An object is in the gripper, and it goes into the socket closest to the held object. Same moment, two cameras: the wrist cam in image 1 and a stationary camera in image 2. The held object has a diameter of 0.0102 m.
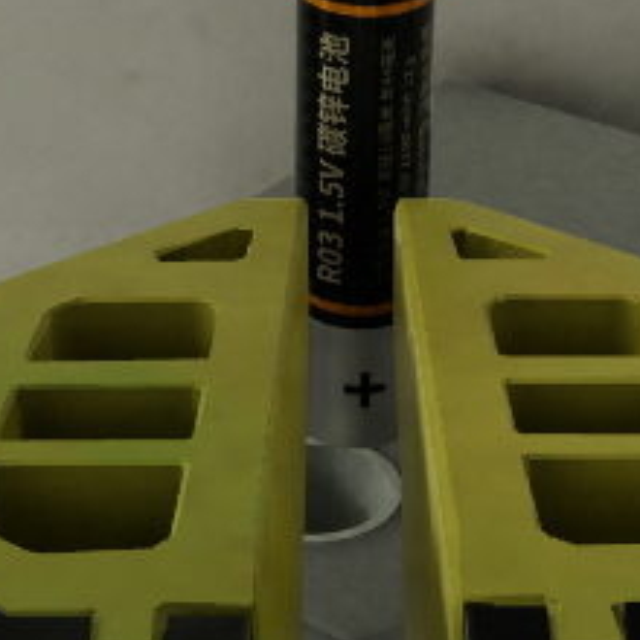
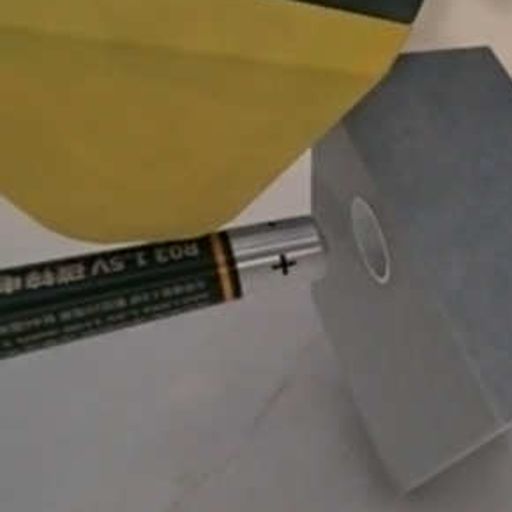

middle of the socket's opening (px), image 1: (311, 487)
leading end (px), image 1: (355, 424)
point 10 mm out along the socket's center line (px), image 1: (312, 377)
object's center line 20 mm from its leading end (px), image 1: (360, 206)
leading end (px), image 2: (325, 244)
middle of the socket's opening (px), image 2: (369, 240)
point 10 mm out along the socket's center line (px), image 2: (303, 261)
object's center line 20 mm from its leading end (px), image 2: (168, 278)
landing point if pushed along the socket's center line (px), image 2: (361, 233)
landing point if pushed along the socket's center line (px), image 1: (354, 487)
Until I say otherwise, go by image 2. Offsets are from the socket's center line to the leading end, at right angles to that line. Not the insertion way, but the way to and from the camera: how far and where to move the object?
3 mm closer to the camera
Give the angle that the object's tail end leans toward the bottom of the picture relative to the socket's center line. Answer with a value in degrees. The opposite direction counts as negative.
-5
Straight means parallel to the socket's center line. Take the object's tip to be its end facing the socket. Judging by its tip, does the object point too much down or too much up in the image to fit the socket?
down
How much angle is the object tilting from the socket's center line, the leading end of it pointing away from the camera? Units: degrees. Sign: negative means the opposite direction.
2
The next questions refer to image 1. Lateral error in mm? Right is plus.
3 mm
